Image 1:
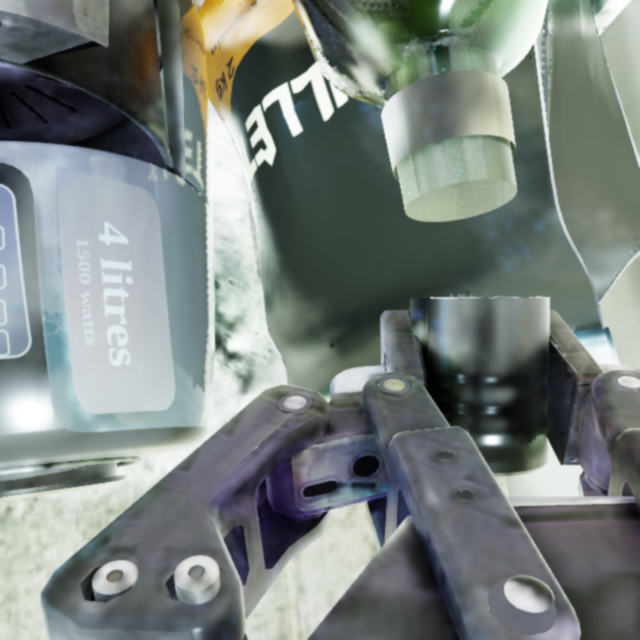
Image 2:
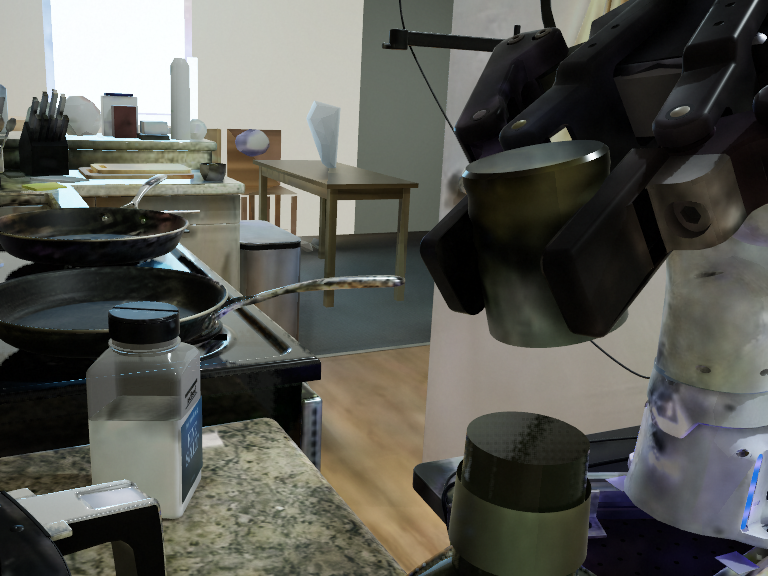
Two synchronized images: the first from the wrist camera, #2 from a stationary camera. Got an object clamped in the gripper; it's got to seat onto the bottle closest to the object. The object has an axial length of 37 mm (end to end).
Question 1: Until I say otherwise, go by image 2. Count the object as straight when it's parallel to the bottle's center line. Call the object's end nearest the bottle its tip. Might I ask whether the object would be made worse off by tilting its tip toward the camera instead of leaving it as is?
No
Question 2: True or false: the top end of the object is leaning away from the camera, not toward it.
False
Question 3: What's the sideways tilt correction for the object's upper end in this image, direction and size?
Right, 13°
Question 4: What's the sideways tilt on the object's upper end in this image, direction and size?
Left, 13°
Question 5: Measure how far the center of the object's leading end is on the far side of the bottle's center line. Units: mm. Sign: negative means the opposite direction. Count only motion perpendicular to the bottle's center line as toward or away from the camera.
7.0
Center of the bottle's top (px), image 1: (460, 202)
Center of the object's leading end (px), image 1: (478, 297)
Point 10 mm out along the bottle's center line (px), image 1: (467, 240)
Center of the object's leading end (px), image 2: (557, 319)
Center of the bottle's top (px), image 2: (527, 436)
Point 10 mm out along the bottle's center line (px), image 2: (532, 394)
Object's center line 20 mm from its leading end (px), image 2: (544, 234)
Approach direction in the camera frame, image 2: [-0.05, 0.97, 0.25]
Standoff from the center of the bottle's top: 25.9 mm
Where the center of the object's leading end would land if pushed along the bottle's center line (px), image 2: (545, 426)
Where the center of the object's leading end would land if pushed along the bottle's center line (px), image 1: (460, 191)
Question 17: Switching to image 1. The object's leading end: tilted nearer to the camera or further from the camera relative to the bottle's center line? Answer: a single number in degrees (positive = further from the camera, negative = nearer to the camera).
-11
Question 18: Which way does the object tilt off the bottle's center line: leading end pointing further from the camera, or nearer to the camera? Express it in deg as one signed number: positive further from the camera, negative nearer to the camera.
-11
